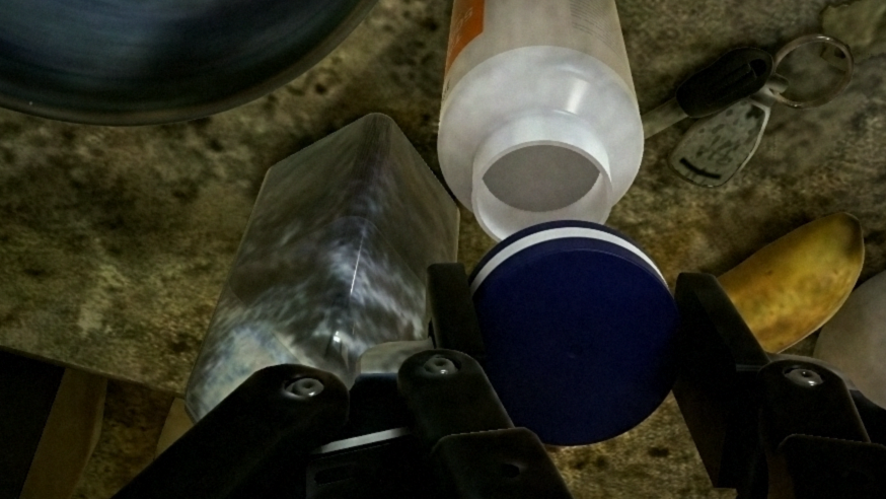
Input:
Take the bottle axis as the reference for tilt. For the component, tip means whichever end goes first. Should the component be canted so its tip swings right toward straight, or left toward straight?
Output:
Right

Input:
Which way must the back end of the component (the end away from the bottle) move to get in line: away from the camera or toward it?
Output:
Away from the camera

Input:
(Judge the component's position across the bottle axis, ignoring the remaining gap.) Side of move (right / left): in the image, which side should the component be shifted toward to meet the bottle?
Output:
Left

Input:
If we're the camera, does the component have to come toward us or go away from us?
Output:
away from us
